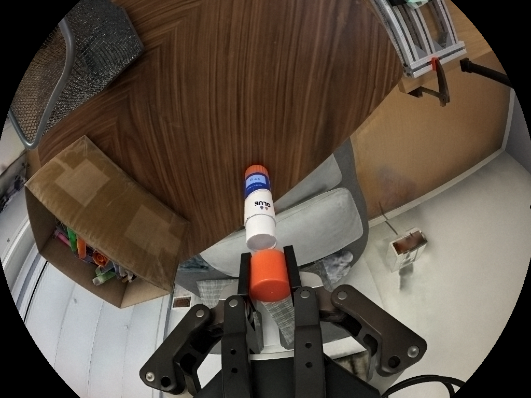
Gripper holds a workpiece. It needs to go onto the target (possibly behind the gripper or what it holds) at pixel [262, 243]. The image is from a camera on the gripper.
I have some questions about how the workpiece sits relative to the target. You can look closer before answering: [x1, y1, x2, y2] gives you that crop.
[220, 220, 320, 320]
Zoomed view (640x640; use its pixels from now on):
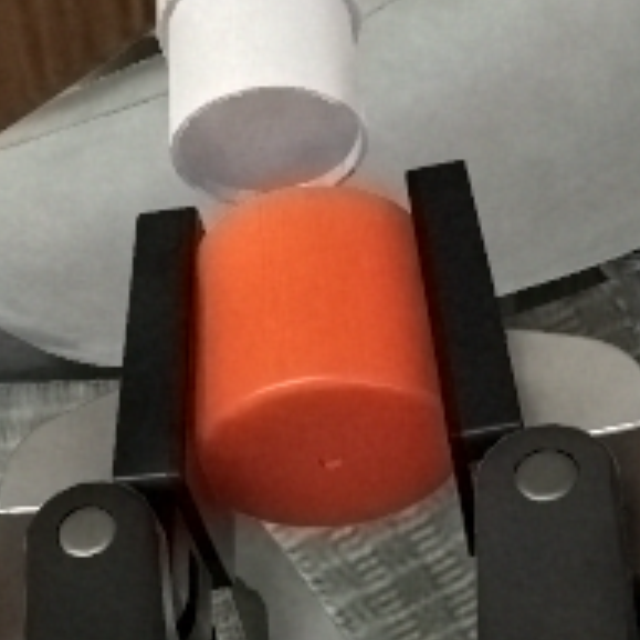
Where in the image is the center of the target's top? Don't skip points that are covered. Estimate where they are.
(269, 150)
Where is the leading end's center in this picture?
(313, 270)
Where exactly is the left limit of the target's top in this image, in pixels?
(170, 158)
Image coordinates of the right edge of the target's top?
(369, 141)
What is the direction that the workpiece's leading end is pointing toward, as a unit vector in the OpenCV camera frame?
[-0.05, -0.46, 0.89]
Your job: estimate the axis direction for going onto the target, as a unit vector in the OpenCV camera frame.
[-0.08, -0.62, 0.78]
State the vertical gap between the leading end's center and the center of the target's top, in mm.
14.6 mm
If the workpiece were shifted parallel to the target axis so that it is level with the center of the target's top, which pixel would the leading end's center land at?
(302, 167)
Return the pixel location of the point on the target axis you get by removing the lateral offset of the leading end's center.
(278, 255)
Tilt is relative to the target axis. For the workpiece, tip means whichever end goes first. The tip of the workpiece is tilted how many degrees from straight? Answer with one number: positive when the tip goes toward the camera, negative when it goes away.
-11°
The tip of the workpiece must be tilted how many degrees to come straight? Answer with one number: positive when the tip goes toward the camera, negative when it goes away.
+11°
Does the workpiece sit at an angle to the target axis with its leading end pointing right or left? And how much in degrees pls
Right, 1 degree
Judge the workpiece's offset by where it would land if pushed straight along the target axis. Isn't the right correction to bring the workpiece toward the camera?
Yes
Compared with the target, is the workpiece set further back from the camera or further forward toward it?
Further back
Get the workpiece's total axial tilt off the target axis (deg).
11 degrees
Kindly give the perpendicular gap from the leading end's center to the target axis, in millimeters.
5.3 mm
